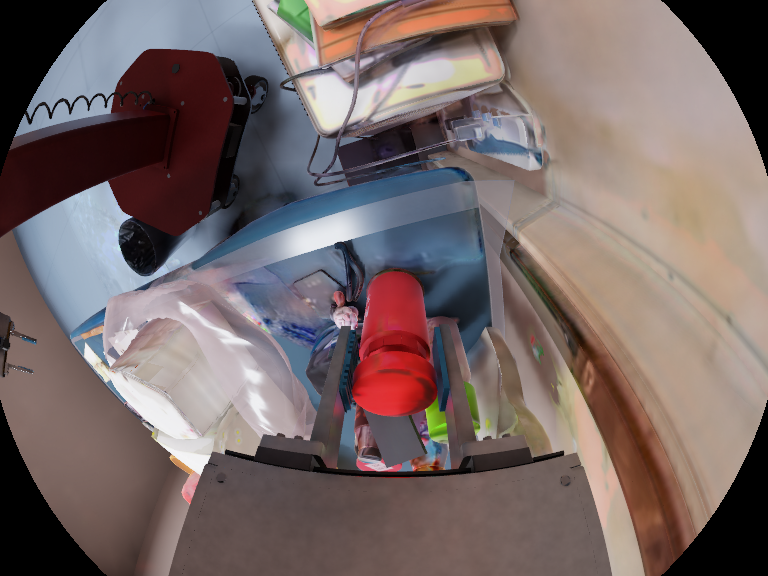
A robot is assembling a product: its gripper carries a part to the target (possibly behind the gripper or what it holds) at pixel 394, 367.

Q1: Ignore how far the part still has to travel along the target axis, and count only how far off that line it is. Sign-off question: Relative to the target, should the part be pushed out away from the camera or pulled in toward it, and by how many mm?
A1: Out away from the camera, 9.4 mm
